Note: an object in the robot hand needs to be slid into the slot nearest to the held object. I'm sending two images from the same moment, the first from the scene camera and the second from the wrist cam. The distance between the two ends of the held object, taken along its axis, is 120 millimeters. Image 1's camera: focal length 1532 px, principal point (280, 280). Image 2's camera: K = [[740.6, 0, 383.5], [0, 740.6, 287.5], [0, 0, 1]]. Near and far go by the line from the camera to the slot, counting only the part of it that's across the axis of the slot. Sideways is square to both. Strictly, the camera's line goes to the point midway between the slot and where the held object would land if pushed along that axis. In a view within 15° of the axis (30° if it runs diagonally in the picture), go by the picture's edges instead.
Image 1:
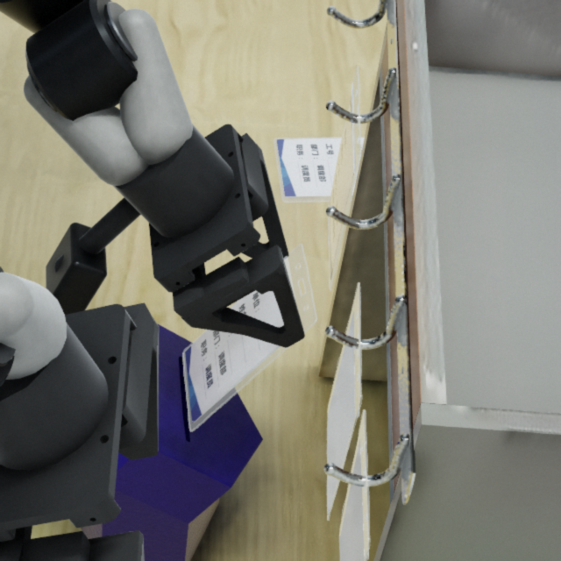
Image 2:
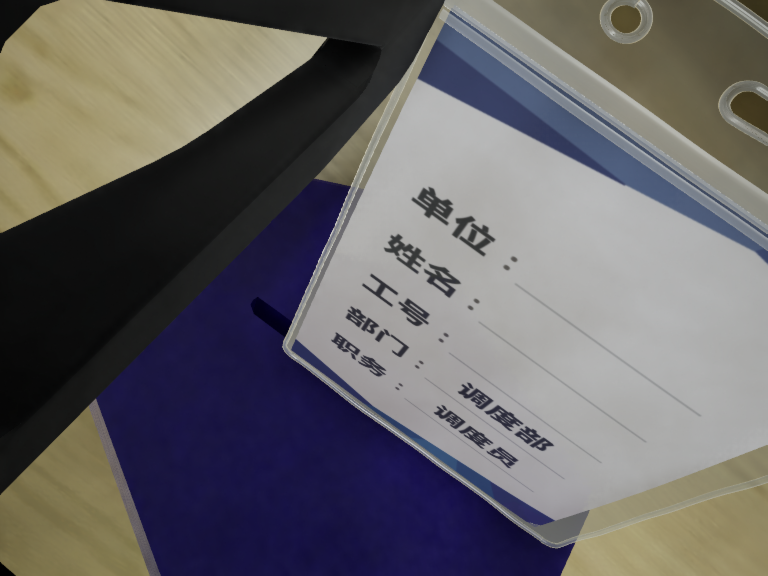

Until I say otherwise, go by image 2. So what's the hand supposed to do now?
Shift the object 4.5 mm left and 16.3 mm up in the image. Then push it straight in.
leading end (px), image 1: (185, 391)
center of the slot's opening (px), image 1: (184, 397)
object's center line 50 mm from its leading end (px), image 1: (235, 347)
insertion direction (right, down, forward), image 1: [-0.66, 0.61, 0.45]
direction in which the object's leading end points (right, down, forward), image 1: [-0.67, 0.60, 0.43]
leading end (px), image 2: (414, 447)
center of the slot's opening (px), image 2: (377, 395)
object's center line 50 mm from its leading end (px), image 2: (511, 369)
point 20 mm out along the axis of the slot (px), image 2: (402, 368)
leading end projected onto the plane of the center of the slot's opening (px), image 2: (395, 462)
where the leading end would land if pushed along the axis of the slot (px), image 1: (171, 404)
